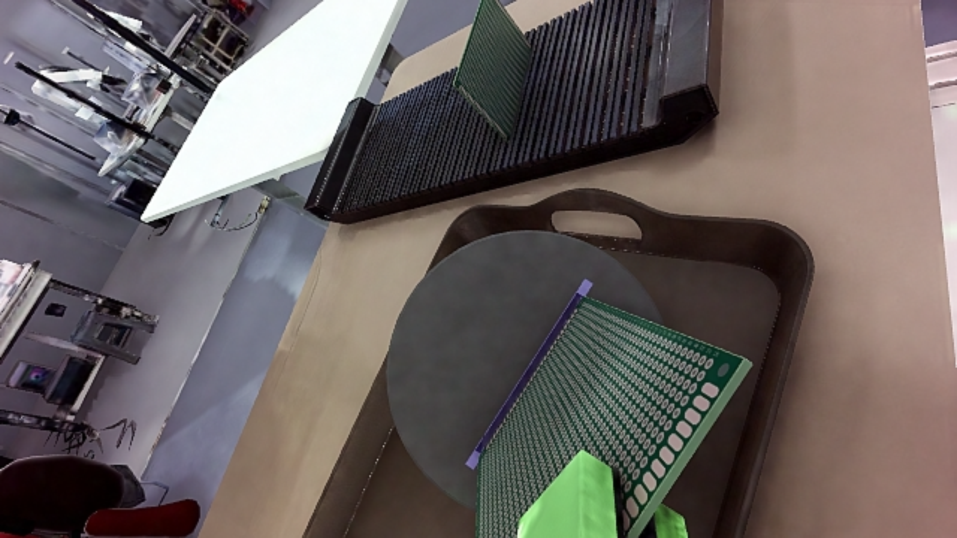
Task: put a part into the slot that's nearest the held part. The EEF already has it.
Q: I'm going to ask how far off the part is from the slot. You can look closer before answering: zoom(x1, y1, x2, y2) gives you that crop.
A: zoom(390, 218, 710, 538)
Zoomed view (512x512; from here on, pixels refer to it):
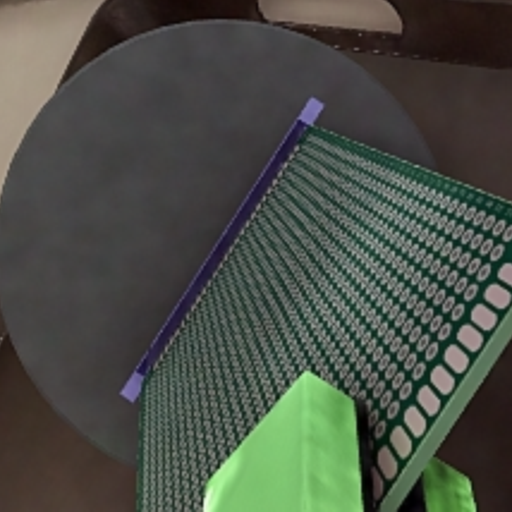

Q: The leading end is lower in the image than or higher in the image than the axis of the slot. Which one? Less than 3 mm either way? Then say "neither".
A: neither

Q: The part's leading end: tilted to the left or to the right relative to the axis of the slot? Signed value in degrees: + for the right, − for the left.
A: +0.7

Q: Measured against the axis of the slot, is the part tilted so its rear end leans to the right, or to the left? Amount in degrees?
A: left, 0.7°

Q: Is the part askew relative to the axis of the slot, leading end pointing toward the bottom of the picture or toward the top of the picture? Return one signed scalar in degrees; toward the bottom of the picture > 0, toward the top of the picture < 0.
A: -7.4

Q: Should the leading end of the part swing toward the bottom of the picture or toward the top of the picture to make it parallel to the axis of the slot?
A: down

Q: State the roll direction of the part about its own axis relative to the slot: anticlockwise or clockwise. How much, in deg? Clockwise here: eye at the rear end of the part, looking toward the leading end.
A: anticlockwise, 1.0°

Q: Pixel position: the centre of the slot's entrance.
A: [224, 246]

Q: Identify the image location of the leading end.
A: [227, 255]

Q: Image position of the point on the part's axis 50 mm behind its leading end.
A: [252, 322]

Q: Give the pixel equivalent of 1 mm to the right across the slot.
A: 3.6

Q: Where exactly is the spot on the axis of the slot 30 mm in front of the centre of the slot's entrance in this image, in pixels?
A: [237, 261]

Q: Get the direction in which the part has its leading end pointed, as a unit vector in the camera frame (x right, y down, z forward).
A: [0.02, -0.02, 1.00]

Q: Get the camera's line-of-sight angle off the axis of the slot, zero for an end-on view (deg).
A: 8.8°

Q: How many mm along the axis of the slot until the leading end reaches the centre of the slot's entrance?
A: Hard to tell from nearly end-on: roughly 8 to 30 mm. A look from the side would help.

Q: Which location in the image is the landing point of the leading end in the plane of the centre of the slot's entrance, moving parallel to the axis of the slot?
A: [222, 250]

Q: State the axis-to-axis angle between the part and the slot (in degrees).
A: 7.4°
